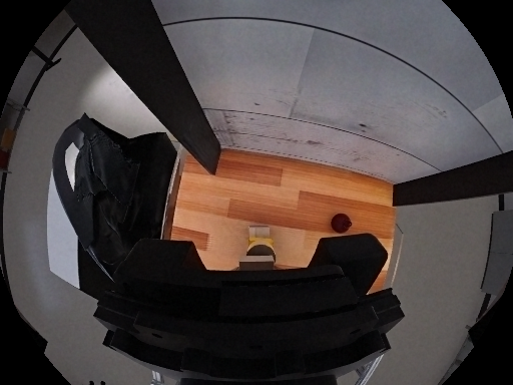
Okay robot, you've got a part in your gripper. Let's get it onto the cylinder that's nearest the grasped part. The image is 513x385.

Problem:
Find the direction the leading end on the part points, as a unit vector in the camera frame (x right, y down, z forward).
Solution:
[-0.02, 0.00, 1.00]
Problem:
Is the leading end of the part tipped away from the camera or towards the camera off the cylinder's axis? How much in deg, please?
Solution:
Unclear from this view: probably between 26° towards and 8° away. A closer look or another angle would help.
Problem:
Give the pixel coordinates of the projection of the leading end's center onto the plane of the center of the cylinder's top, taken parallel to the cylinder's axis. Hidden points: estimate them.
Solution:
[256, 266]
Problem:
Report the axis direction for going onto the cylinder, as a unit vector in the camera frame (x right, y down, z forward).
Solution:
[0.00, 0.12, 0.99]
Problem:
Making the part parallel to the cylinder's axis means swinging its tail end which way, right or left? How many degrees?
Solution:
Can't tell exactly from this view: probably between 16° left and 17° right. I'd look again from closer, or from another side.
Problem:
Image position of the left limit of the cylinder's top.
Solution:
[245, 259]
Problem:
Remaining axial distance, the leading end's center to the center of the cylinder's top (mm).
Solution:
Unclear from nearly end-on: about 0 to 16 mm. A look from the side would settle it.
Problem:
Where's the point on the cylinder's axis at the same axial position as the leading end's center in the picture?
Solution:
[261, 262]
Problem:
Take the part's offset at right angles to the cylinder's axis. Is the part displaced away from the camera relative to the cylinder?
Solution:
Yes
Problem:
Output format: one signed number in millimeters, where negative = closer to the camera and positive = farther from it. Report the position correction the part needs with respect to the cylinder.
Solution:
-7
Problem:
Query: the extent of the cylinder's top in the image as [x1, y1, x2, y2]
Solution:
[245, 244, 276, 273]
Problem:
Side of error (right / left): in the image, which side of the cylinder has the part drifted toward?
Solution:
Left
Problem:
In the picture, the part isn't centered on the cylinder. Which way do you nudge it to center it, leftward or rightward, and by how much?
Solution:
Rightward, 5 mm
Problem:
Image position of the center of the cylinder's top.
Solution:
[260, 258]
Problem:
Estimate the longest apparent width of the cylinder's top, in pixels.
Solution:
31 px
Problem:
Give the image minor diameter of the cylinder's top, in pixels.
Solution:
29 px
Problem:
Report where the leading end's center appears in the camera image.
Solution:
[256, 270]
